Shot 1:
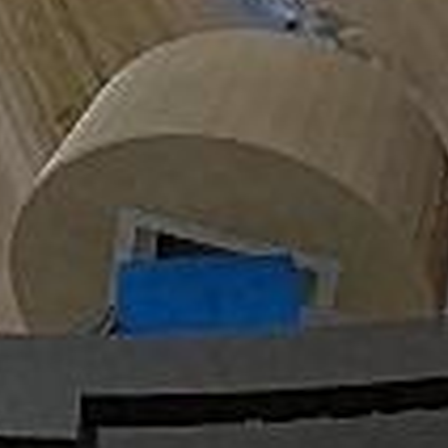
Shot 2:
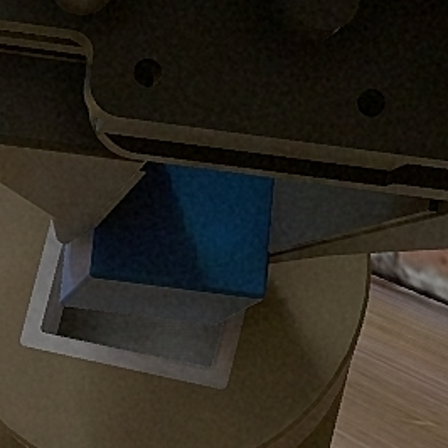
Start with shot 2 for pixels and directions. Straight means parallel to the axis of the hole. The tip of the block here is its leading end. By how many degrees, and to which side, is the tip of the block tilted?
16° to the left
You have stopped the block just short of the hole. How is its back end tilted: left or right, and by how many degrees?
Right, 16°
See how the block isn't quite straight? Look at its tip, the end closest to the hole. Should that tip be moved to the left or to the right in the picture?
Right
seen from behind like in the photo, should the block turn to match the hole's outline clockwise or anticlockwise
clockwise
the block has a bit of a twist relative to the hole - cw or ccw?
ccw
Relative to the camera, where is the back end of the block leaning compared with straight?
Toward the camera
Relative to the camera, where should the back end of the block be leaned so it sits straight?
Away from the camera
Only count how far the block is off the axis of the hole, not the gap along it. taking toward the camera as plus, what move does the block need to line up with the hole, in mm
+3 mm
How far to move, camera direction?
3 mm toward the camera.
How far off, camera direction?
3 mm too far from the camera.
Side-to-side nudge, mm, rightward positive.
-1 mm
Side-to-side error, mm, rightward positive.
1 mm
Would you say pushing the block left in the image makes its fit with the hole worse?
No
